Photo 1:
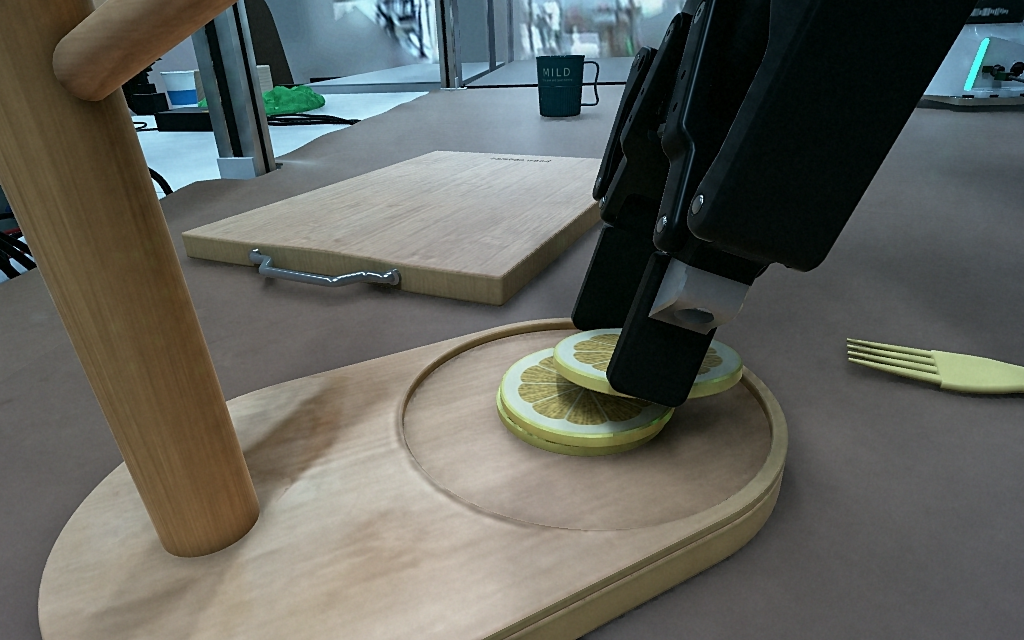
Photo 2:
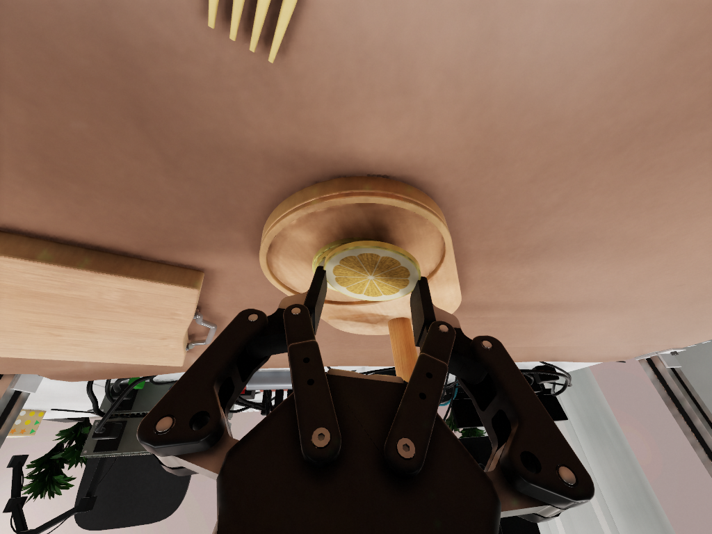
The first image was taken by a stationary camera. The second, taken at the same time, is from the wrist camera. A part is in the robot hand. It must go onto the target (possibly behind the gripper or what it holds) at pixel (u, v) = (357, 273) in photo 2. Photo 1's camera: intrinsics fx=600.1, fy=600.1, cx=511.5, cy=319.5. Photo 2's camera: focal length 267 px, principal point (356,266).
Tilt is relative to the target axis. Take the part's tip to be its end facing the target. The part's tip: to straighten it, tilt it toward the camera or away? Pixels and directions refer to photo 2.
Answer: Toward, by 3°.
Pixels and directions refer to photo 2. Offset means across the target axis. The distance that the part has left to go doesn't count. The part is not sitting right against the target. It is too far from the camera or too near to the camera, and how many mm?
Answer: Too near to the camera, by 16.2 mm.
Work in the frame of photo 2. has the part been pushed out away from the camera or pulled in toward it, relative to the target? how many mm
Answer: pulled in toward the camera, 16.2 mm
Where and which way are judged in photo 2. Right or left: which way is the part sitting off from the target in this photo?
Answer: right
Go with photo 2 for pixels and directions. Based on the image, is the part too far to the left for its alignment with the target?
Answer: No
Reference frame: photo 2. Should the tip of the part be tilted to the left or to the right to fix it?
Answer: The tip should be tilted to the left.
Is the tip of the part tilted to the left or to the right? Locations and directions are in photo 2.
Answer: The tip is tilted to the right.
